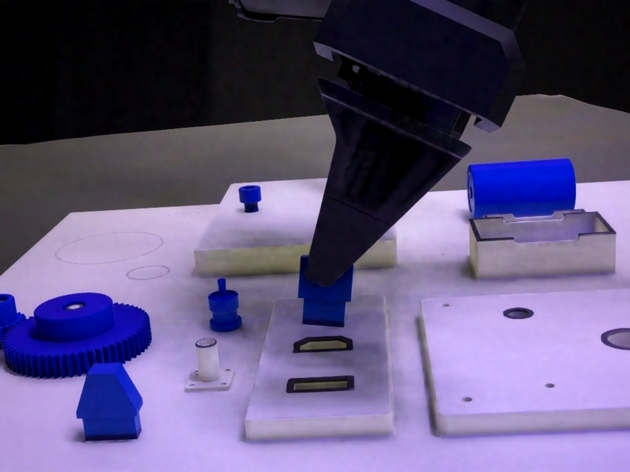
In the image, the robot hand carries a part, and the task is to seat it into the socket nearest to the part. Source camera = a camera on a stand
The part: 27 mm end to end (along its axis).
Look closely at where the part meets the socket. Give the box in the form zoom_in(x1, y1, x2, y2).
zoom_in(270, 270, 370, 370)
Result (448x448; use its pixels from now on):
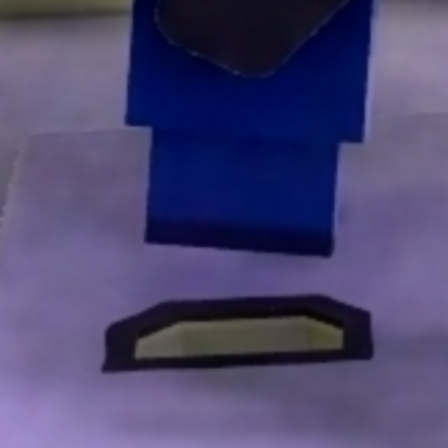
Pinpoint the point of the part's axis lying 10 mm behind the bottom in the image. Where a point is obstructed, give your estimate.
x=248, y=132
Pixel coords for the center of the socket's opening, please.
x=239, y=331
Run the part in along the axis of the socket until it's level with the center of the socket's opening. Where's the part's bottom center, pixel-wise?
x=247, y=331
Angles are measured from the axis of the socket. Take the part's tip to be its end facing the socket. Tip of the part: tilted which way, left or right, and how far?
8° to the left
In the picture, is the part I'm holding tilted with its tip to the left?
Yes
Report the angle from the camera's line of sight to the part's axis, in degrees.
82°
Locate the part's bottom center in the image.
x=241, y=244
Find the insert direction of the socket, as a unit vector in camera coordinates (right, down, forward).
[0.07, 0.96, 0.28]
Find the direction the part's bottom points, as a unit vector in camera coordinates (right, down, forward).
[-0.07, 1.00, 0.05]
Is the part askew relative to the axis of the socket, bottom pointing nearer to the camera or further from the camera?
nearer
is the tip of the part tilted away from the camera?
no
